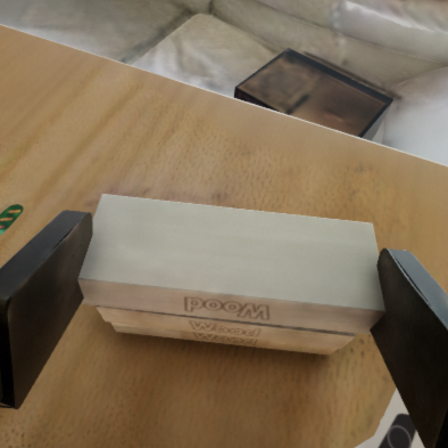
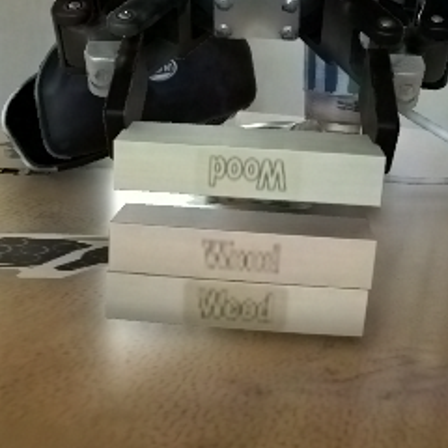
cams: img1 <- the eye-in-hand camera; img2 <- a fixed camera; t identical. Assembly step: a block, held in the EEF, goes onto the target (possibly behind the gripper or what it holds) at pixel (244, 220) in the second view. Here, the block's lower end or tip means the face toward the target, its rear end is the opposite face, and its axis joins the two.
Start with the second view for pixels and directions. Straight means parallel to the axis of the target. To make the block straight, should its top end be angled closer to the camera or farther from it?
It should be angled farther from the camera.
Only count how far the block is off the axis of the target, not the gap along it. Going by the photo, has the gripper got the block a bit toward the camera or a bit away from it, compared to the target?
A bit away from the camera, 2.3 mm.
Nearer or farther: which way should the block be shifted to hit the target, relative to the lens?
Nearer
